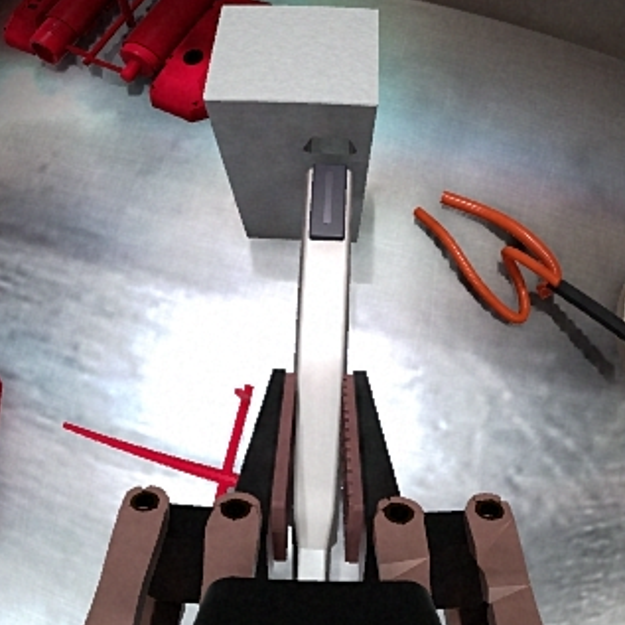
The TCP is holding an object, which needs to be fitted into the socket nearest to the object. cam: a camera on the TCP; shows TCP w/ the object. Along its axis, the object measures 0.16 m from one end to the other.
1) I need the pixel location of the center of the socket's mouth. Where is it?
(329, 146)
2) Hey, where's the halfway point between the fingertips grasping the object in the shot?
(318, 402)
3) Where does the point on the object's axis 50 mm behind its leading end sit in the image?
(322, 306)
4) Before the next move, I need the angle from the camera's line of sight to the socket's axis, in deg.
58.8°
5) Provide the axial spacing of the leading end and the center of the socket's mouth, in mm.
7.0 mm
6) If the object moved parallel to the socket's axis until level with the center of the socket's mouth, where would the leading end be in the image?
(330, 151)
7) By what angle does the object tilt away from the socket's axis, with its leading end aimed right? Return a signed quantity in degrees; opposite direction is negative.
-0.2
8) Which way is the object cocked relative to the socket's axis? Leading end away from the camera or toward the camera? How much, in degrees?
Away, 0.2°
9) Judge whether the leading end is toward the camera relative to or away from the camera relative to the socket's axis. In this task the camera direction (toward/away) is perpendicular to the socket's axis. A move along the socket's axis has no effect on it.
Away
